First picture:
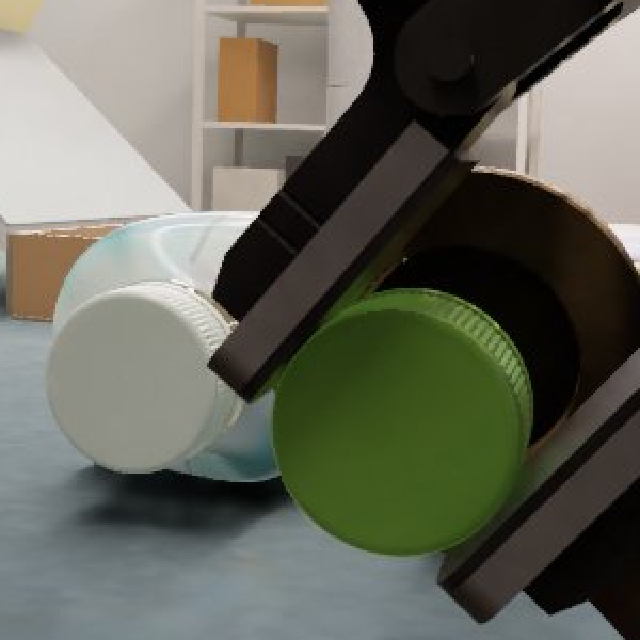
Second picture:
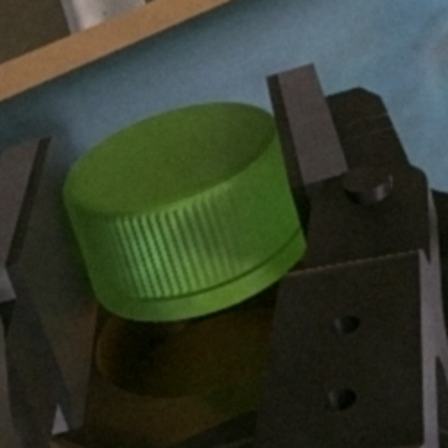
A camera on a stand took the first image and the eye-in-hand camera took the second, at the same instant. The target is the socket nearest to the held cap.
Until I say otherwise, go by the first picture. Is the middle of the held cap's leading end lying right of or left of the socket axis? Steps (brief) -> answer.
Leading end at (413, 405), socket at (459, 364)
Gap along the axis ≈ 5.6 mm
Pushed straight in, it lands at (420, 397)
Its miss has a component of 39.8 px left
Scale that way ≈ 7.59 px/mm
Offset = 39.8 / 7.59 = 5.2 mm
=> left

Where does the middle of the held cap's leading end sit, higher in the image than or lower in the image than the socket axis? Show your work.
Leading end at (413, 405), socket at (459, 364)
Gap along the axis ≈ 5.6 mm
Pushed straight in, it lands at (420, 397)
Its miss has a component of 34.6 px down in the image
Scale that way ≈ 7.55 px/mm
Offset = 34.6 / 7.55 = 4.6 mm
=> lower

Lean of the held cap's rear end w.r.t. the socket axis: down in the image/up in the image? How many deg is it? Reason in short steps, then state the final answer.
Leading end at (413, 405)
10 mm back along its center line: (401, 423)
If it were straight, that would be at (401, 422)
The difference has a component of 1.3 px down in the image
At about 8.31 px/mm, that's 1.3 / 8.31 = 0.2 mm
Its rear end leans asin(0.2 / 10) = 1° that way, so its leading end points up in the image
=> down, 1°
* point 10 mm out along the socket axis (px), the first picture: (450, 377)
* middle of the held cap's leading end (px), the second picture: (203, 253)
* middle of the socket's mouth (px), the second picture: (210, 318)
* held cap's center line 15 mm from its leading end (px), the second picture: (171, 156)
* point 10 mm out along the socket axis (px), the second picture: (189, 253)
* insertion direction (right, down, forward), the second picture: [0.25, 0.90, 0.35]
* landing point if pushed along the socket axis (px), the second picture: (214, 288)

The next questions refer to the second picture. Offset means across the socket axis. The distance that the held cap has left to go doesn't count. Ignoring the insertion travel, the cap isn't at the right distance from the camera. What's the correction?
Bring it closer to the camera.

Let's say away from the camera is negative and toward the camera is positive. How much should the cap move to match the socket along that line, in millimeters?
+6.7 mm
